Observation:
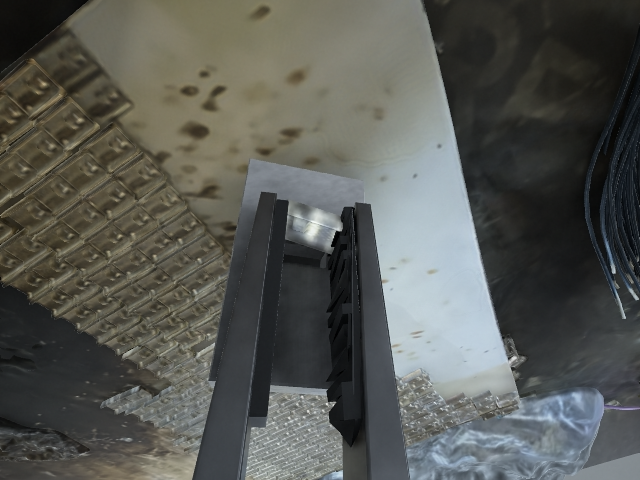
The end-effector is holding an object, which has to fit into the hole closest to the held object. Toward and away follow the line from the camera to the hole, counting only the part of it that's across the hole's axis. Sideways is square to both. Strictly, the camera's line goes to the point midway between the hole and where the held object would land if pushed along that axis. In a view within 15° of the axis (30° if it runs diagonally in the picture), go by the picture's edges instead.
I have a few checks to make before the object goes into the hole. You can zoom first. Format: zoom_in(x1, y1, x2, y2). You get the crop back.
zoom_in(240, 180, 390, 330)
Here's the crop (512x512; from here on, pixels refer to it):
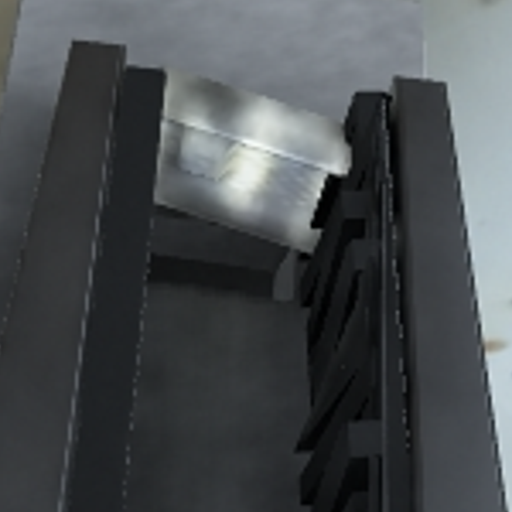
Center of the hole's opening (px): (196, 254)
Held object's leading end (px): (233, 209)
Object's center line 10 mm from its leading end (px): (248, 137)
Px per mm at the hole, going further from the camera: 10.4
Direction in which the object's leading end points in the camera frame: [-0.14, 0.54, 0.83]
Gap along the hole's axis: 6.5 mm
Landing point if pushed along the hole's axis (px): (217, 242)
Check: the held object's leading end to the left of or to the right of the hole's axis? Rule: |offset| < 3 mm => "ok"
ok
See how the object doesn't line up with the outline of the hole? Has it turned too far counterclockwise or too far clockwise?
clockwise
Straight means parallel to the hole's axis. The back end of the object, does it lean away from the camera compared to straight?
Yes
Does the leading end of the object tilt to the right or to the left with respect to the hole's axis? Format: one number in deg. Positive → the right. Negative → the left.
7
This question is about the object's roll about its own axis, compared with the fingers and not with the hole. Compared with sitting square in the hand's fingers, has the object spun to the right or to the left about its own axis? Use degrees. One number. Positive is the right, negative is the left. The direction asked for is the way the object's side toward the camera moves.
-15
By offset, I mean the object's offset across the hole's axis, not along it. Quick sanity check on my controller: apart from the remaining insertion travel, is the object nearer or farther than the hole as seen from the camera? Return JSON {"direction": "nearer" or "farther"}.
{"direction": "farther"}
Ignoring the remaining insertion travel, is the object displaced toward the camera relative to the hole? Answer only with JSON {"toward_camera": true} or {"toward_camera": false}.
{"toward_camera": false}
